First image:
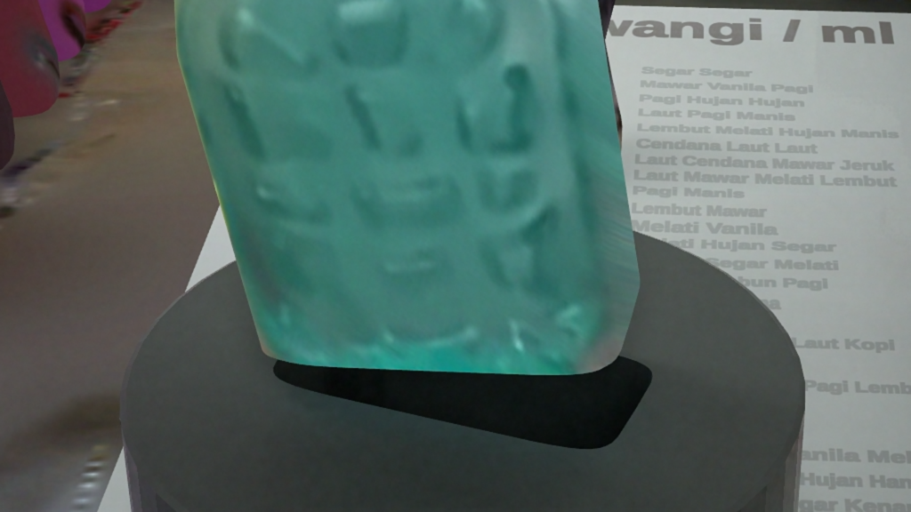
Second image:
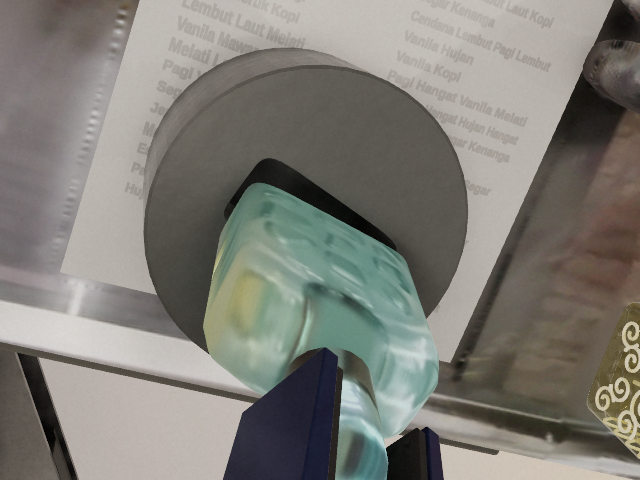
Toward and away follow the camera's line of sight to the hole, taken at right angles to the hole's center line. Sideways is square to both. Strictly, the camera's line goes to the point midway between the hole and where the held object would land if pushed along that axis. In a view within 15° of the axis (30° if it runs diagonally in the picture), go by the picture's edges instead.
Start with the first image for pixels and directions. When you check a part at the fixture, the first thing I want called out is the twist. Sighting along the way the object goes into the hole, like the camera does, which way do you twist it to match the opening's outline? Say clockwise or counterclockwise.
clockwise
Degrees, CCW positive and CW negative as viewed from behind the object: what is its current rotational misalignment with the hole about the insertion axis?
8°
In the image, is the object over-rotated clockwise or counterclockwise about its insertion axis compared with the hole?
counterclockwise
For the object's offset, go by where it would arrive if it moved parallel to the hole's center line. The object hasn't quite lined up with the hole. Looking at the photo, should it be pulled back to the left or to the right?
It should be pulled back to the right.
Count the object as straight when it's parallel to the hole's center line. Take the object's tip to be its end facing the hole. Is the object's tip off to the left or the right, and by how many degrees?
The right, 8°
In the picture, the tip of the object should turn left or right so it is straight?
left
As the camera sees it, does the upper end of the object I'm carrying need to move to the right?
Yes
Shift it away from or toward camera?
Away
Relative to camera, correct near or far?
Far
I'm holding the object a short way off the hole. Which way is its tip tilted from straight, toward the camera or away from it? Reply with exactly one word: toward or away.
away
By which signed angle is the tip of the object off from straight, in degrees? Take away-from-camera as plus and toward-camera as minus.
+6°
